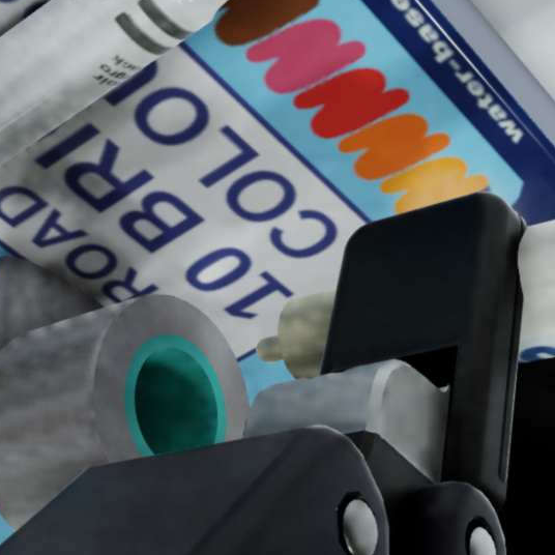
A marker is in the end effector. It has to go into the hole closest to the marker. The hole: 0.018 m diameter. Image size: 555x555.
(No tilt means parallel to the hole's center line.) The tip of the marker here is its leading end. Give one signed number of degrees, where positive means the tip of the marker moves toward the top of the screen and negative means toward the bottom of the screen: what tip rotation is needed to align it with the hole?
-2.2

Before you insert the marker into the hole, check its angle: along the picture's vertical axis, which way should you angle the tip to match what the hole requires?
Down
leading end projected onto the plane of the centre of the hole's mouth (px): (128, 386)
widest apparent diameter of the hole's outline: 123 px
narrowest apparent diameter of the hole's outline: 81 px
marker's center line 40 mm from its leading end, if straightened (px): (525, 280)
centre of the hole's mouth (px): (177, 407)
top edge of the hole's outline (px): (163, 347)

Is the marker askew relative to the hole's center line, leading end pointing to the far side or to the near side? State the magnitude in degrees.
far side, 0.6°

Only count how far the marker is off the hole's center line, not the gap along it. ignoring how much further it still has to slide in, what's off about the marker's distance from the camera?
it's too close

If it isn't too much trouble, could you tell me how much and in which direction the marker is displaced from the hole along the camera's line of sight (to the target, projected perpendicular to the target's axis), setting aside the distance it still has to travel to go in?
9 mm toward the camera
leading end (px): (258, 351)
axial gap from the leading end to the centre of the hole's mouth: 24 mm
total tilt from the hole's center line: 2.3°
